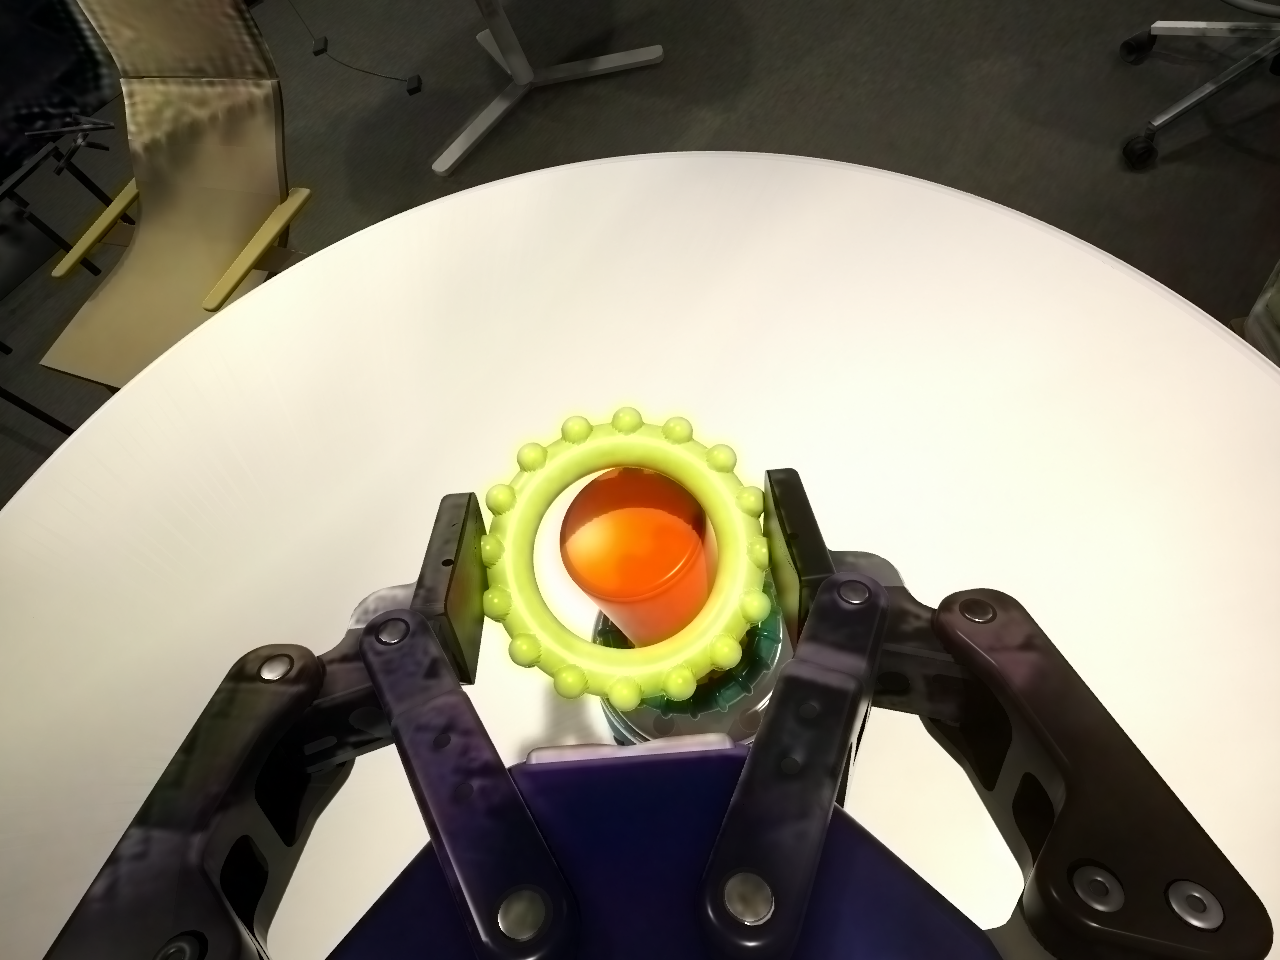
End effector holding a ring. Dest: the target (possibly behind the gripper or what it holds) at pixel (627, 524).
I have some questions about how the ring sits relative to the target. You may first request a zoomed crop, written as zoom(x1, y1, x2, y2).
zoom(380, 360, 930, 910)
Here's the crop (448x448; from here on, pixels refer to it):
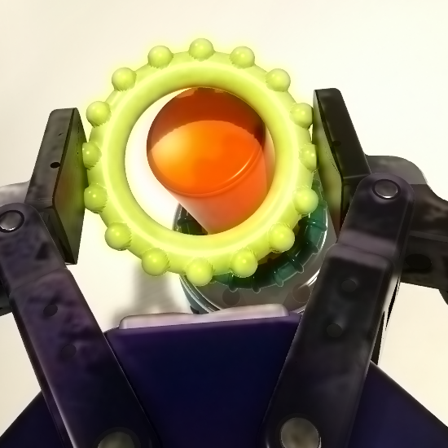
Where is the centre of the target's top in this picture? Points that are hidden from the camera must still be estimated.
(201, 134)
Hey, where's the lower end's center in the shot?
(200, 163)
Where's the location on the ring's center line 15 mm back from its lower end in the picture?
(199, 155)
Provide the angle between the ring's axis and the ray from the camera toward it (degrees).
8°
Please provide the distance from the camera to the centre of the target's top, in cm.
20.3 cm
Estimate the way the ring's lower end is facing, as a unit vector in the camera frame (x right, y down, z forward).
[0.01, 0.24, 0.97]
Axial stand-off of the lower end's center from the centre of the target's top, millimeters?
13 mm
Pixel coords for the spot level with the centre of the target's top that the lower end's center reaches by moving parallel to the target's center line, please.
(213, 180)
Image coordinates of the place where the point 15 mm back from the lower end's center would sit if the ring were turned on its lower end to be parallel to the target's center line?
(184, 140)
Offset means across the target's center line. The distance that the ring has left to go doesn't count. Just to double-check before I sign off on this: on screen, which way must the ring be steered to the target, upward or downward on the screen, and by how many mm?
Upward, 16 mm
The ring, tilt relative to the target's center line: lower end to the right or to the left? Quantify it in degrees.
Left, 15°
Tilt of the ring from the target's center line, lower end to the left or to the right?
Left
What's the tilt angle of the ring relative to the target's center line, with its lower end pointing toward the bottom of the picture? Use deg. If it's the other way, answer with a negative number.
-16
